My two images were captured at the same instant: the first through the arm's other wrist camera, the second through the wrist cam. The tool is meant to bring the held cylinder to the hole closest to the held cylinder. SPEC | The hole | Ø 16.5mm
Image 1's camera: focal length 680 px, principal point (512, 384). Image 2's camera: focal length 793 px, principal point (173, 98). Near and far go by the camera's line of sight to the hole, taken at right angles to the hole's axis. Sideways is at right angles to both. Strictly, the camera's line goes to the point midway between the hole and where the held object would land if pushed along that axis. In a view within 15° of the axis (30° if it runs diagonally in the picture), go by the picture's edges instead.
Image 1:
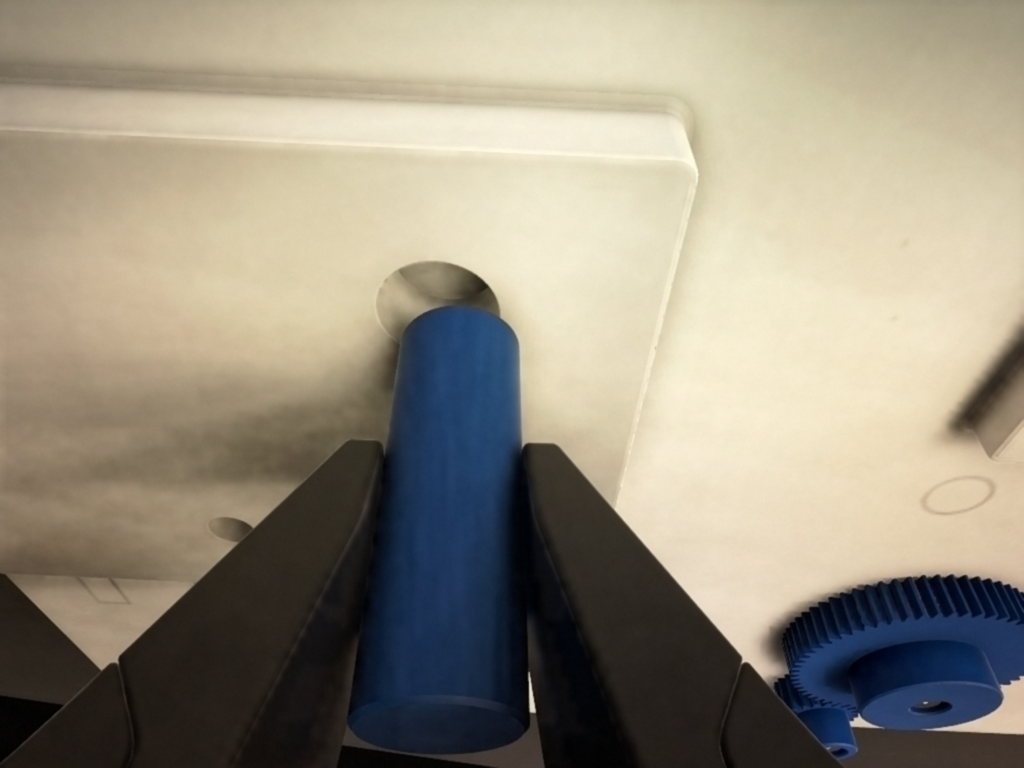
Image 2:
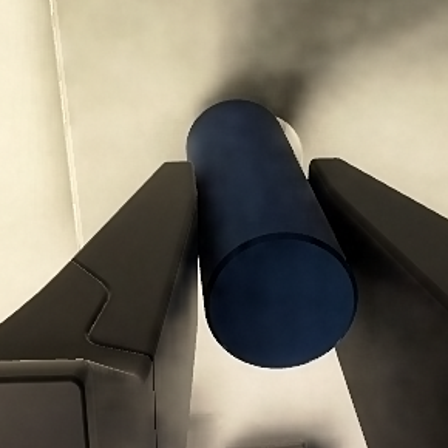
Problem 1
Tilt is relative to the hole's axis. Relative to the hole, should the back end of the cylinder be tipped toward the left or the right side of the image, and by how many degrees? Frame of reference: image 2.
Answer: Toward the right side, 2 degrees
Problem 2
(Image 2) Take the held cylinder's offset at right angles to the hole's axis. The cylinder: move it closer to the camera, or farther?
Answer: Farther
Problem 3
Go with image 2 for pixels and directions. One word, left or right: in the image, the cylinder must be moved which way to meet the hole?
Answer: right
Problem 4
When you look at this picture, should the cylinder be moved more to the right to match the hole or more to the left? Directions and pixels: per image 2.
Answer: right
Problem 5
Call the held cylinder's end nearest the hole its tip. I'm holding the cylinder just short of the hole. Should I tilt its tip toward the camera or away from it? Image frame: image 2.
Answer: Toward the camera.
